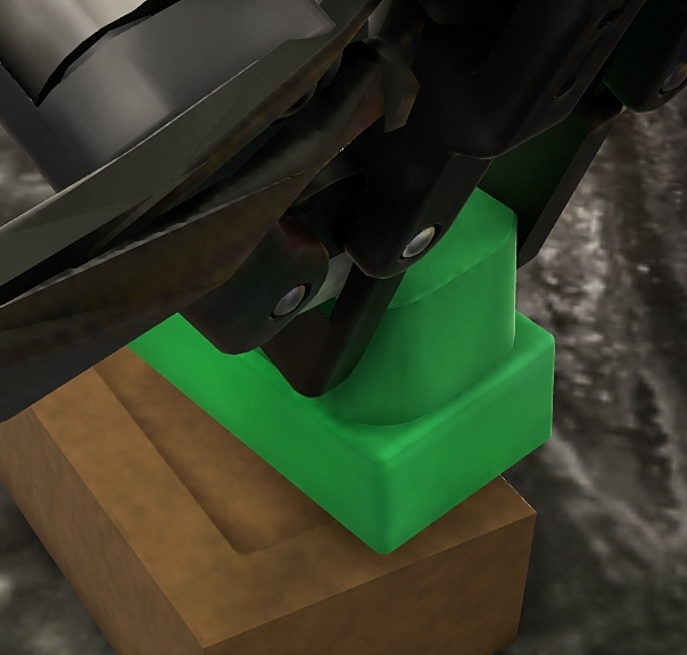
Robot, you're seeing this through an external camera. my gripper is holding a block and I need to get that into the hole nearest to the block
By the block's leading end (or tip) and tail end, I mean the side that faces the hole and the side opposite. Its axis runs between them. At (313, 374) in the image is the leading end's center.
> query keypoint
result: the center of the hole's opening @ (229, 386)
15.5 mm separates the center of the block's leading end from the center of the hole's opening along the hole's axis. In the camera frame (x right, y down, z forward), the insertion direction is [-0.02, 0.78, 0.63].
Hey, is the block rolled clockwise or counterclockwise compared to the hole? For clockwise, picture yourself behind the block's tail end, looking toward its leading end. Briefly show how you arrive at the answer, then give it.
Across its leading end, its midline runs from (227, 430) to (396, 321)
Matched to the hole, that would run from (216, 419) to (407, 331)
So it's rolled about 10° counterclockwise
=> Counterclockwise
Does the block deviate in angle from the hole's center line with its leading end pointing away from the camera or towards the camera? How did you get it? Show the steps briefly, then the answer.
If it were straight, the block would be seen about 50° from end-on
It's seen about 46° from end-on
Its tail end leans 50 - 46 = 4° towards the camera, so its leading end points away from the camera
=> Away
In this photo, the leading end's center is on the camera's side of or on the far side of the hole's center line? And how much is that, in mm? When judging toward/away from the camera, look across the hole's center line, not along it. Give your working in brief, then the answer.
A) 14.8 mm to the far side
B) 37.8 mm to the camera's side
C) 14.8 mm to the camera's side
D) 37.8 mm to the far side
Leading end at (313, 374), hole at (229, 386)
Gap along the axis ≈ 15.5 mm
Pushed straight in, it lands at (309, 455)
Its miss has a component of 66.0 px towards the camera
Scale that way ≈ 4.46 px/mm
Offset = 66.0 / 4.46 = 14.8 mm
=> C
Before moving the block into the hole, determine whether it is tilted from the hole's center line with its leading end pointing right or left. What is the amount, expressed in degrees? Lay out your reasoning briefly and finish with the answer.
Leading end at (313, 374)
10 mm back along its center line: (309, 322)
If it were straight, that would be at (316, 318)
The difference has a component of 7.2 px left
At about 7.29 px/mm, that's 7.2 / 7.29 = 1.0 mm
Its tail end leans asin(1.0 / 10) = 6° that way, so its leading end points right
=> Right, 6 degrees
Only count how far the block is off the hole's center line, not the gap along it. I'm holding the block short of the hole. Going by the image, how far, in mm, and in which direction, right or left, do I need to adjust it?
12.3 mm, left
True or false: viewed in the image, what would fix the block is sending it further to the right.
False
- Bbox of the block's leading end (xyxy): [91, 221, 556, 559]
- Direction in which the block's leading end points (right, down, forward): [0.08, 0.73, 0.68]
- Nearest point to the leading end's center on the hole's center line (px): (230, 306)
